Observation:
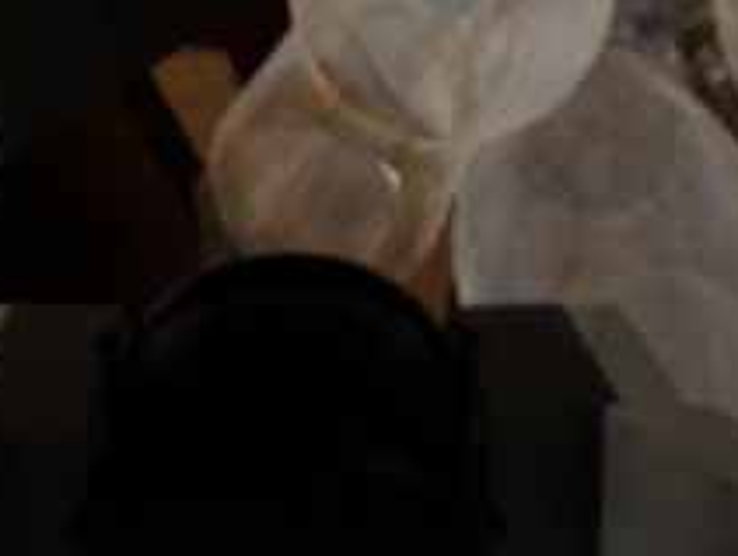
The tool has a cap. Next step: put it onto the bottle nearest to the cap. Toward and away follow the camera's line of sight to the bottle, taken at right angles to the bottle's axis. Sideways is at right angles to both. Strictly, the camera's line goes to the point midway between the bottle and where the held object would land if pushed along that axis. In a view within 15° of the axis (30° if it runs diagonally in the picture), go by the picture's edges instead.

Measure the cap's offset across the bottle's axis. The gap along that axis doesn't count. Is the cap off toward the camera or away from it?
away
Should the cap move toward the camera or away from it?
toward
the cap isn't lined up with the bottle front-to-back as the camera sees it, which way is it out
back, away from the camera
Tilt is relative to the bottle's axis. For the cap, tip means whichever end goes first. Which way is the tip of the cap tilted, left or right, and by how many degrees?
Left, 20 degrees
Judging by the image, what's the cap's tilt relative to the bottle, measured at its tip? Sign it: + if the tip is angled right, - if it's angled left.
-20°
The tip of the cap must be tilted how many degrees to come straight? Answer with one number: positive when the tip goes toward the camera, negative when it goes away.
-8°
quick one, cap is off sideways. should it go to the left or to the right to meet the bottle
to the left
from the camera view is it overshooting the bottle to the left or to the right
to the right
